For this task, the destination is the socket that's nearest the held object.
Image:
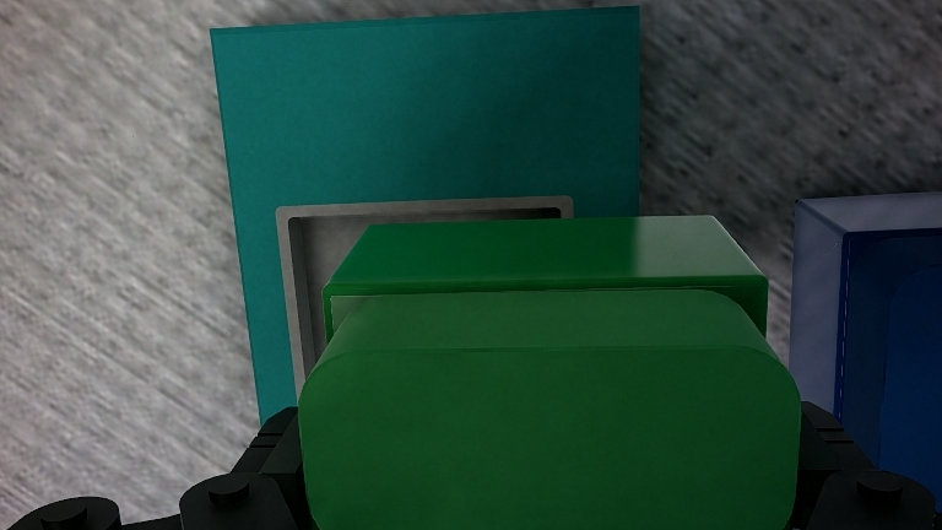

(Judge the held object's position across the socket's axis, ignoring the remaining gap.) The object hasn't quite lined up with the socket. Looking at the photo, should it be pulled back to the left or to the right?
It should be pulled back to the left.

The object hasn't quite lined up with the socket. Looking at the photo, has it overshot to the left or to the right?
It has overshot to the right.

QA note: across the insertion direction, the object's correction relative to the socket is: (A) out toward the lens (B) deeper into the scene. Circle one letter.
B
